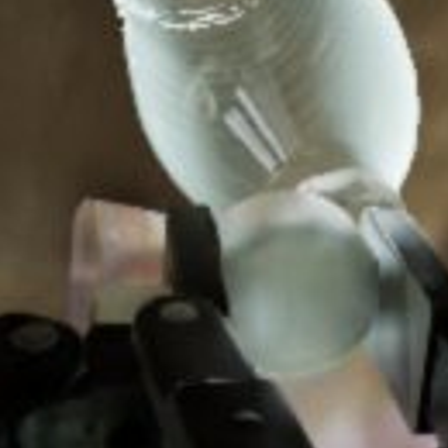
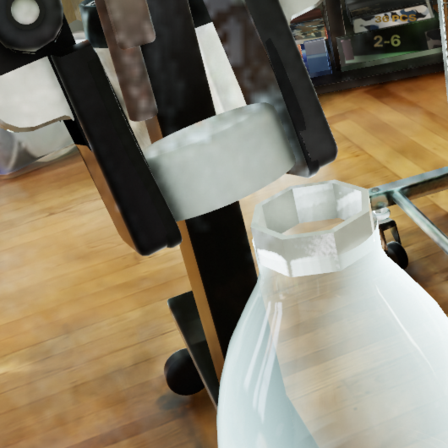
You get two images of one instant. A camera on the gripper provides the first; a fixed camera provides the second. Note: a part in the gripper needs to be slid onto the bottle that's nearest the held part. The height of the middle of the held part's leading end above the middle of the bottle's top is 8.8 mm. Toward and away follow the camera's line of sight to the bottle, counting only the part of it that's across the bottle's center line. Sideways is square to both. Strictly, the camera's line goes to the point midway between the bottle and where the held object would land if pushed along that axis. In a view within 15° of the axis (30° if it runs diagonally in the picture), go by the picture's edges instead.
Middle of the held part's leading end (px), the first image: (281, 269)
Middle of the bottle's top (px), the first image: (348, 248)
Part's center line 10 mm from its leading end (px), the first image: (291, 295)
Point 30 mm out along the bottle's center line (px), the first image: (403, 365)
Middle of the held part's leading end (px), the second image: (223, 189)
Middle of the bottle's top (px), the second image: (310, 207)
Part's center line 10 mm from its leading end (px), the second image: (202, 140)
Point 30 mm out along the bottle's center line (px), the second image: (279, 60)
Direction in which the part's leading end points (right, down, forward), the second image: [0.37, 0.90, 0.24]
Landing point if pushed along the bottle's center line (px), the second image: (233, 229)
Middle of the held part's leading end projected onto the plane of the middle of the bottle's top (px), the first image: (269, 237)
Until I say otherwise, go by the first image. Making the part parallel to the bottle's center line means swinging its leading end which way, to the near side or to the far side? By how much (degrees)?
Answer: Near side, 15°
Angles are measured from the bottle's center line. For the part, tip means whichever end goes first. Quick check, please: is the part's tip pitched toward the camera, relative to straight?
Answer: No
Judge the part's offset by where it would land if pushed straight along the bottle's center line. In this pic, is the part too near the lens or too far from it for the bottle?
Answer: Too near
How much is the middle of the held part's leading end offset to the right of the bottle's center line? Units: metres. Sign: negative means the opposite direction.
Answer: -0.012
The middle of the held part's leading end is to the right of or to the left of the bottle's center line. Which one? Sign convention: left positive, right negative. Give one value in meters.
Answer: 0.012
